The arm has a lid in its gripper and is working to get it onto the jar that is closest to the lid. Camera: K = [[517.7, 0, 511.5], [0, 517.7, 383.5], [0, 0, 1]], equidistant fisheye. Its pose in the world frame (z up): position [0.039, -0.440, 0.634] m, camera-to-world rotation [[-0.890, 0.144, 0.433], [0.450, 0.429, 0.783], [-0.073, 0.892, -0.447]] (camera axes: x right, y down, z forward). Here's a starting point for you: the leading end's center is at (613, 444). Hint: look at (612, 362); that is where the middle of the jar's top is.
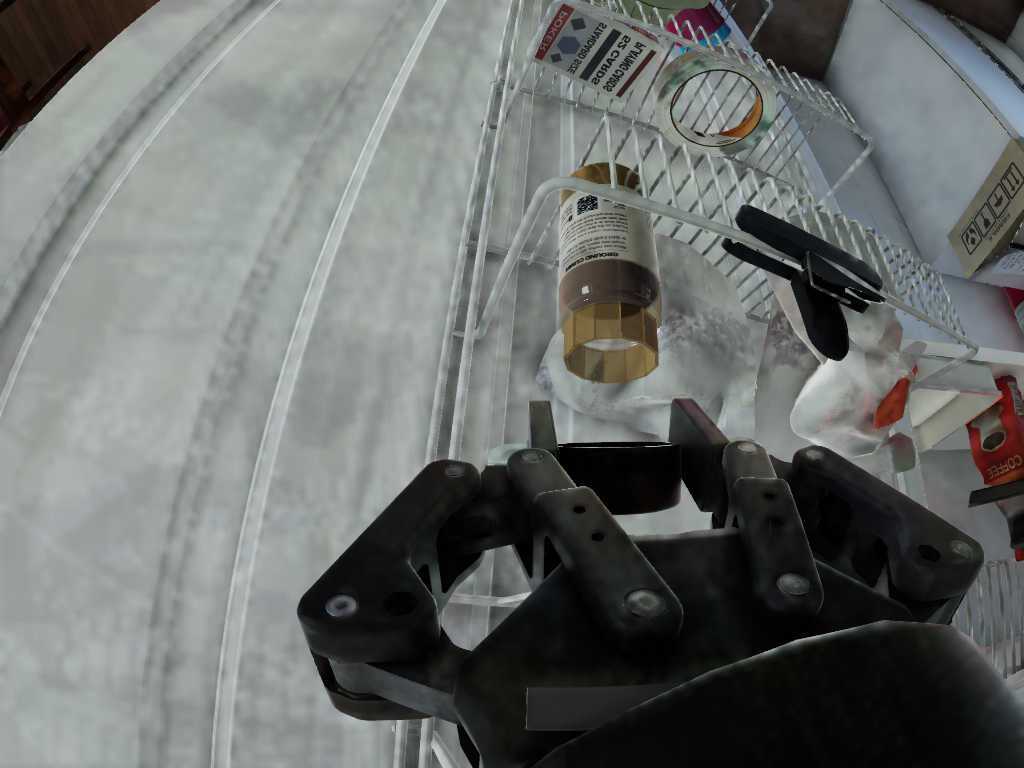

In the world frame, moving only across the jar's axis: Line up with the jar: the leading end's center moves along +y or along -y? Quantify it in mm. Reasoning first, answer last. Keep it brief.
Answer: Move right ≈ -0.3 mm, along [-0.96, 0.28, 0.00]
Move farther from the camera ≈ 22.2 mm, along [0.28, 0.96, 0.00]
y: -0.3 × 0.28 + 22.2 × 0.96 = 21.2 mm
Answer: +y, 21.2 mm

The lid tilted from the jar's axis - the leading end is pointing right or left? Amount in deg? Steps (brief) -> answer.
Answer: Leading end at (613, 444)
10 mm back along its center line: (613, 475)
If it were straight, that would be at (613, 473)
The difference has a component of 0.1 px right
At about 3.1 px/mm, that's 0.1 / 3.1 = 0.0 mm
Its back end leans asin(0.0 / 10) = 0° that way
Answer: 0 degrees

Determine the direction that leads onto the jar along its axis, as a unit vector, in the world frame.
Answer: [0.00, 0.00, -1.00]

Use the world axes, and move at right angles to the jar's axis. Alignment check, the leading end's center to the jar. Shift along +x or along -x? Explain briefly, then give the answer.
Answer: Move right ≈ -0.3 mm, along [-0.96, 0.28, 0.00]
Move farther from the camera ≈ 22.2 mm, along [0.28, 0.96, 0.00]
x: -0.3 × -0.96 + 22.2 × 0.28 = 6.5 mm
Answer: +x

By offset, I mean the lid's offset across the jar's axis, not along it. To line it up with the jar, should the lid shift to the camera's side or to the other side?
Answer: the other side

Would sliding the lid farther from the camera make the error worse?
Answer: No

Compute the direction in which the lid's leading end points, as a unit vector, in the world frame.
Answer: [-0.11, -0.37, -0.92]

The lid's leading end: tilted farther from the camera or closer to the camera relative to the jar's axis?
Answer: closer

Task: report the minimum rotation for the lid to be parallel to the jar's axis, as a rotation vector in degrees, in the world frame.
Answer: [22, -6, 0]

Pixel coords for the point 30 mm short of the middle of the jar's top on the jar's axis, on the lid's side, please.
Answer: (612, 432)

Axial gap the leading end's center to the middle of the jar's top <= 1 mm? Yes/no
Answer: no

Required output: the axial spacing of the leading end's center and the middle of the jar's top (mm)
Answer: 43.0 mm
